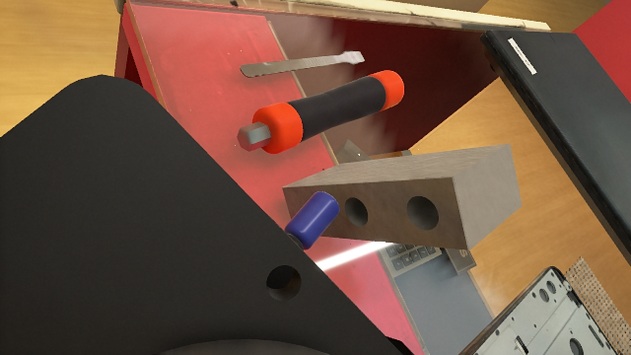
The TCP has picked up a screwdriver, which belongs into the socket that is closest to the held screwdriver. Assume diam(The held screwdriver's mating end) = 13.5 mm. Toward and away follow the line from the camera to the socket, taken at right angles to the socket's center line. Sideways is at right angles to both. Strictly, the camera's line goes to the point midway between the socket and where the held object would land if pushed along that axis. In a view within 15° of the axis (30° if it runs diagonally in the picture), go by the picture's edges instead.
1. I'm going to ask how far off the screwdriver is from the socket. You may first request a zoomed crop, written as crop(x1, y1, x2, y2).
crop(260, 120, 410, 270)
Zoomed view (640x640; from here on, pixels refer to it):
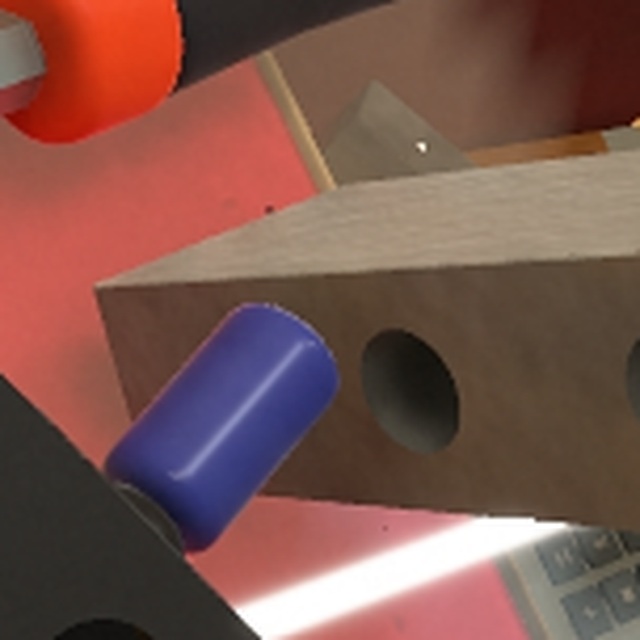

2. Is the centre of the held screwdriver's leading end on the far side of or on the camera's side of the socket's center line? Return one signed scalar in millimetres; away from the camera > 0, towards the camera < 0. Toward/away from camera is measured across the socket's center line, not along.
-5.6

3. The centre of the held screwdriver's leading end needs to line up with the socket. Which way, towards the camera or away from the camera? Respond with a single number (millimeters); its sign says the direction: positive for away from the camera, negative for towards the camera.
5.6

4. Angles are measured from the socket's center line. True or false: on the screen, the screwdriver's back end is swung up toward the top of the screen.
False

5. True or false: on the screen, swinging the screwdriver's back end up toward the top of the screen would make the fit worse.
False

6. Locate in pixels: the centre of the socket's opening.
(409, 391)

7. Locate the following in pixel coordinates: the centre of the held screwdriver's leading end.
(290, 345)

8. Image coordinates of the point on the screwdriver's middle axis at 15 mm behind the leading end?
(203, 449)

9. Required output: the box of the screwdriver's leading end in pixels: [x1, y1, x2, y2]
[236, 295, 345, 394]

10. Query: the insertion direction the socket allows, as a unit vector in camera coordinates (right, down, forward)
[0.73, -0.30, 0.62]

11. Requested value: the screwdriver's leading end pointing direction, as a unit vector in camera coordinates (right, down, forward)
[0.57, -0.63, 0.52]

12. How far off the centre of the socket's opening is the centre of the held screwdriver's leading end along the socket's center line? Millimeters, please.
16.4 mm

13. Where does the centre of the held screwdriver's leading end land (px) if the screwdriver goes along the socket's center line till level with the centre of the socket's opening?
(398, 294)
